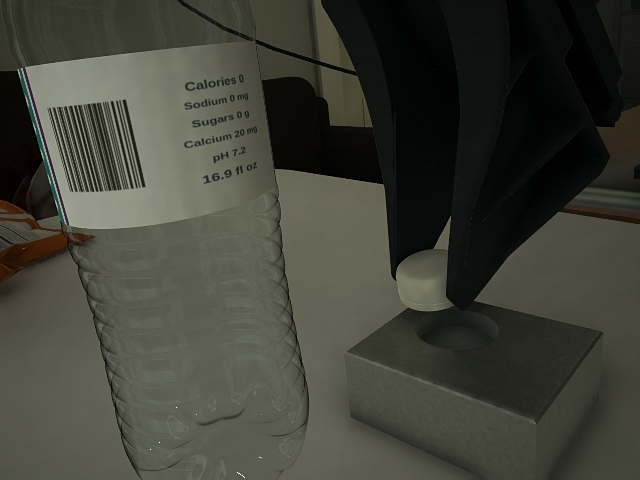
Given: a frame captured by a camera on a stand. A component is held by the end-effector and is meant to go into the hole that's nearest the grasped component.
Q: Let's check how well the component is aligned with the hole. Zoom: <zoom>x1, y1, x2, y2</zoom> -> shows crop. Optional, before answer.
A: <zoom>340, 220, 530, 410</zoom>
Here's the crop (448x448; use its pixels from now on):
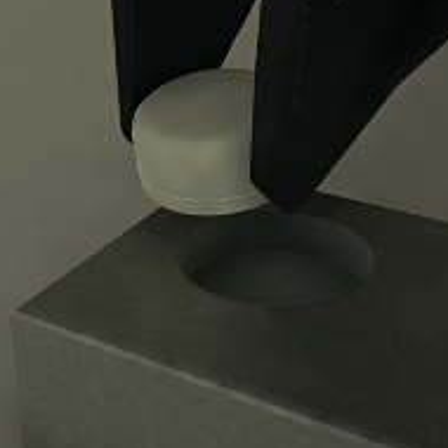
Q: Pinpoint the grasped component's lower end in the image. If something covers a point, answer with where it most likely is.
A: (222, 166)
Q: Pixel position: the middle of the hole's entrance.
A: (272, 255)
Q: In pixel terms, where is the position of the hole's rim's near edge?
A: (276, 305)
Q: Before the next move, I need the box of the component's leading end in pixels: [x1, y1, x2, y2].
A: [140, 122, 305, 215]
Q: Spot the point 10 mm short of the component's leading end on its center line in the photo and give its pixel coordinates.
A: (212, 117)
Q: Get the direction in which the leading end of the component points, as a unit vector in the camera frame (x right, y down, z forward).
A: [0.25, 0.87, 0.43]
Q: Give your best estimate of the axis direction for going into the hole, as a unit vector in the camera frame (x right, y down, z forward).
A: [0.10, 0.94, 0.33]
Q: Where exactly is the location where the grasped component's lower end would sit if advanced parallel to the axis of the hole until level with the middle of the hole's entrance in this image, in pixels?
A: (223, 202)
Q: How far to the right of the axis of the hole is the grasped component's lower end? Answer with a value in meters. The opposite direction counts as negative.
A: -0.0078
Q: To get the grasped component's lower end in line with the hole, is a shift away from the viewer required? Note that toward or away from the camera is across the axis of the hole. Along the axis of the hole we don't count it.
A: No
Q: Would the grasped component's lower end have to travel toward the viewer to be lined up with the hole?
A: Yes
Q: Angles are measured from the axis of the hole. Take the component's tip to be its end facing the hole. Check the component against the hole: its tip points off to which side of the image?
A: Right
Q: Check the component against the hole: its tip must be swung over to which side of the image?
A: Left
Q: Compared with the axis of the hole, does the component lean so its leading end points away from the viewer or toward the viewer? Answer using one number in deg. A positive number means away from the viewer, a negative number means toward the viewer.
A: 8.5
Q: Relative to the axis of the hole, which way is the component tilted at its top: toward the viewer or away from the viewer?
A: Toward
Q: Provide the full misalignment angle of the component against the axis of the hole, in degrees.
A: 11.2
